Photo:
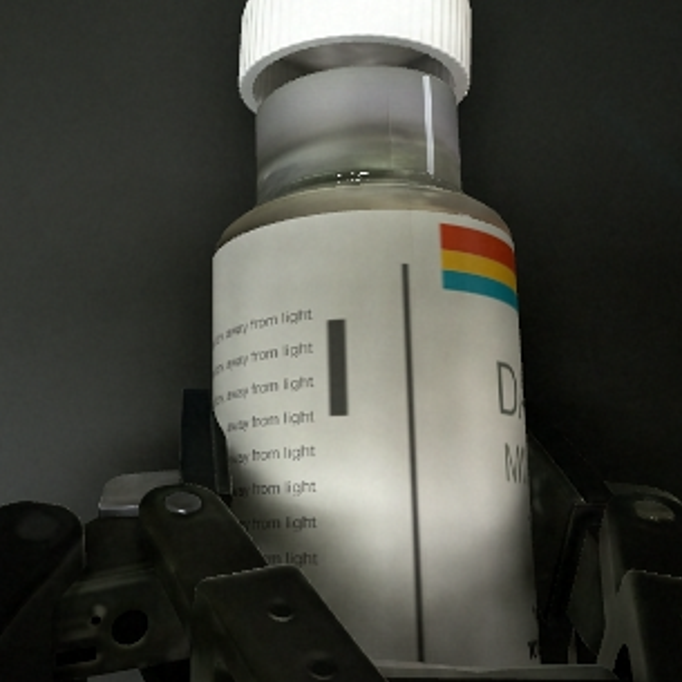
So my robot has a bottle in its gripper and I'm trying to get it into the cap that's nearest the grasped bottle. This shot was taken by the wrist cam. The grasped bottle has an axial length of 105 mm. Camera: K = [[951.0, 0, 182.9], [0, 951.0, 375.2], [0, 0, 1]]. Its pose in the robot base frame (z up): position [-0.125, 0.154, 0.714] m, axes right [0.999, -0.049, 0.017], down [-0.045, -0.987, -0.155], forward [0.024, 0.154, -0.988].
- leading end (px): (354, 114)
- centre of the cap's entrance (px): (351, 91)
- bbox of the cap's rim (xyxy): [252, 41, 454, 133]
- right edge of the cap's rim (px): (455, 89)
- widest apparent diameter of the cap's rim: 202 px
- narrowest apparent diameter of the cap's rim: 91 px
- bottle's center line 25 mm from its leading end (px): (358, 250)
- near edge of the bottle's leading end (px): (356, 65)
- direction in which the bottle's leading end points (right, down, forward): [0.00, -0.98, 0.18]
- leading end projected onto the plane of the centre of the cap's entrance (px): (355, 96)
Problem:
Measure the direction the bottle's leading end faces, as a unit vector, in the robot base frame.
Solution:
[0.05, 1.00, -0.03]
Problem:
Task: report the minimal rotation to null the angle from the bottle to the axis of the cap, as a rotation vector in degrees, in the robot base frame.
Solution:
[2, 0, -3]
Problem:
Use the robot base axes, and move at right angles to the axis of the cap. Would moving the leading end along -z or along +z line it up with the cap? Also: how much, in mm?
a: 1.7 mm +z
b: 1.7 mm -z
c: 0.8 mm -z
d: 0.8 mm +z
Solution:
a
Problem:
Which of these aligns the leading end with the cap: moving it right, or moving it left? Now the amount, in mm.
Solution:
0.6 mm left
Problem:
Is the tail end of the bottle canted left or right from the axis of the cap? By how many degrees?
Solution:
3° right
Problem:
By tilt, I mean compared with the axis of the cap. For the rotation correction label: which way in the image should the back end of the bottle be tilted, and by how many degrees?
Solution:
Left, 3°
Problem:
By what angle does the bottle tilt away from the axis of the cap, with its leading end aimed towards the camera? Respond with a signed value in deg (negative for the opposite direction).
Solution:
-1
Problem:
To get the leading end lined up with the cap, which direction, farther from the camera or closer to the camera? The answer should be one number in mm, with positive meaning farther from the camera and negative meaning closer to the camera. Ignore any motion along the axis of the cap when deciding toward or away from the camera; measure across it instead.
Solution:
-1.9
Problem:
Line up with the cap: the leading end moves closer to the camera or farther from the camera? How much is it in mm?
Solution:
1.9 mm closer
